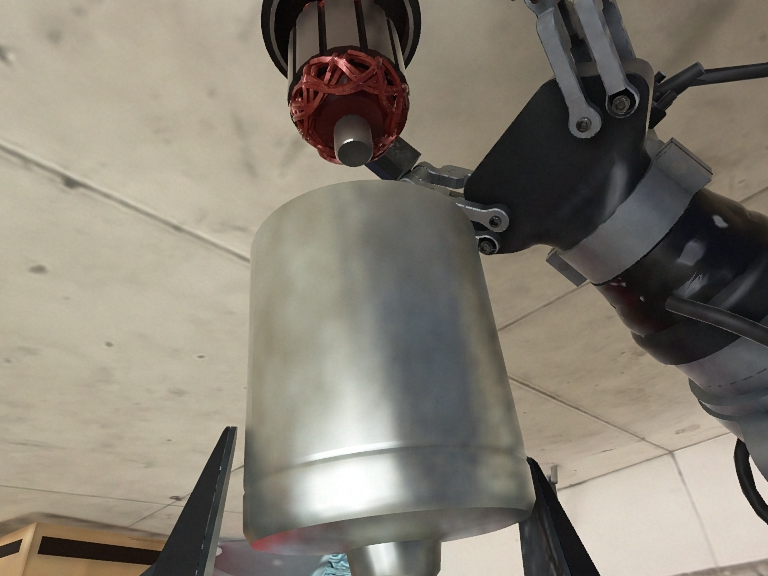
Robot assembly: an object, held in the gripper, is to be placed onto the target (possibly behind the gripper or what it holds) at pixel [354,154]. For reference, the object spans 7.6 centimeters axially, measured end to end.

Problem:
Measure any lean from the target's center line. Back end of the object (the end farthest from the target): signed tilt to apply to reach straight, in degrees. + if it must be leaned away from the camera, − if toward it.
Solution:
-5.2°

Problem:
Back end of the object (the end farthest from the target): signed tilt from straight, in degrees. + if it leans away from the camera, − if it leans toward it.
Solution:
5.2°

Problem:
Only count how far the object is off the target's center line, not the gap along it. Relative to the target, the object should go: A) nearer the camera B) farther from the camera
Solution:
A

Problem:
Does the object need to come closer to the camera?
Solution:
Yes.
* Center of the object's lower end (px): (364, 256)
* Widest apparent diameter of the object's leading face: 226 px
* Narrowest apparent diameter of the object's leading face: 131 px
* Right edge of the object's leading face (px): (474, 245)
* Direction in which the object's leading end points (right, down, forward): [-0.10, -0.85, 0.52]
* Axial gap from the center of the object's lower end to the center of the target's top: 35.7 mm
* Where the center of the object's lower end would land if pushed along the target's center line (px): (355, 167)
